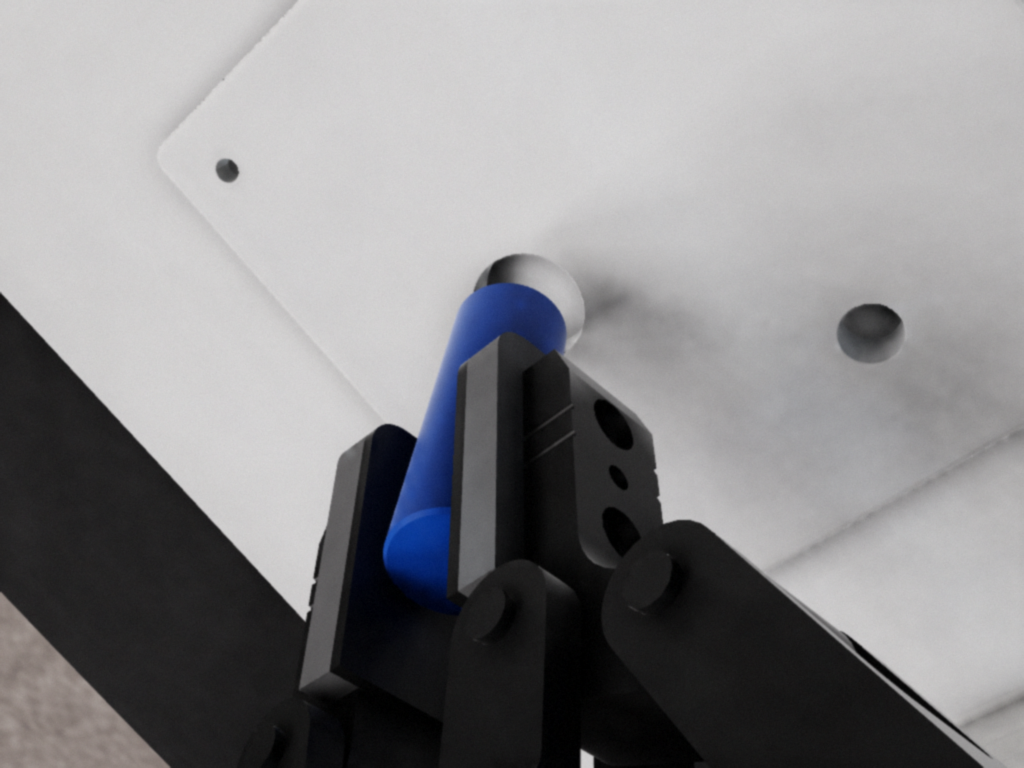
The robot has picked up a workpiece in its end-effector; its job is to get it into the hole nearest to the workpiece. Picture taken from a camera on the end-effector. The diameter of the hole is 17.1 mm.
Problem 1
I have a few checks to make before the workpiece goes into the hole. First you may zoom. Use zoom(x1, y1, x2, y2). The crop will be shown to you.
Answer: zoom(410, 180, 660, 430)
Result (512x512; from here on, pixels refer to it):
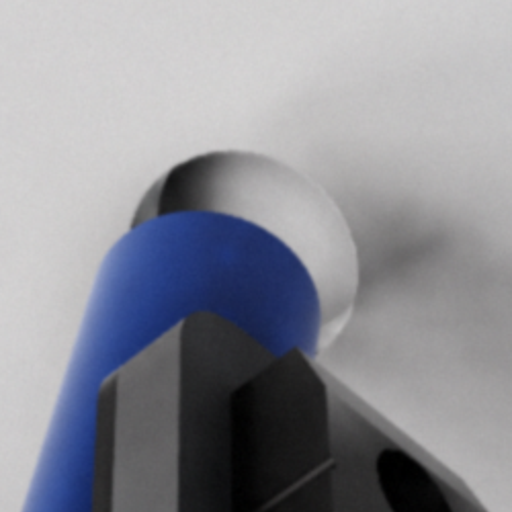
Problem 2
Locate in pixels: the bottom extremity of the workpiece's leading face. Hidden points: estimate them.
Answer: (208, 403)
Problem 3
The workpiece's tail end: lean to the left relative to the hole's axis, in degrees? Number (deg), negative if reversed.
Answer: -8
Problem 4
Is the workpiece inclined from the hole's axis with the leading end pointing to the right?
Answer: no
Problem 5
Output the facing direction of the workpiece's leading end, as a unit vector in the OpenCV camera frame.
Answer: [0.13, -0.56, 0.82]
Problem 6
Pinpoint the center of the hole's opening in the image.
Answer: (241, 264)
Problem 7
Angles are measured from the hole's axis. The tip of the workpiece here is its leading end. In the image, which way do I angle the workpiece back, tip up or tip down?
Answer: Tip down
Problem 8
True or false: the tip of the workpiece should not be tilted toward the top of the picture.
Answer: True
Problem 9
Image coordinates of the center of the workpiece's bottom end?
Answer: (206, 307)
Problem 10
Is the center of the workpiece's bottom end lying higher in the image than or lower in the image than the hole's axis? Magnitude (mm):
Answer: higher, 0.4 mm
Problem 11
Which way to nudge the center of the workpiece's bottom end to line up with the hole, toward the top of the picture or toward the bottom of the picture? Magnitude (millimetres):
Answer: down, 0.4 mm
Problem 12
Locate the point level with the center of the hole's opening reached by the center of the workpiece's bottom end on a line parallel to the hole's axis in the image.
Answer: (242, 259)
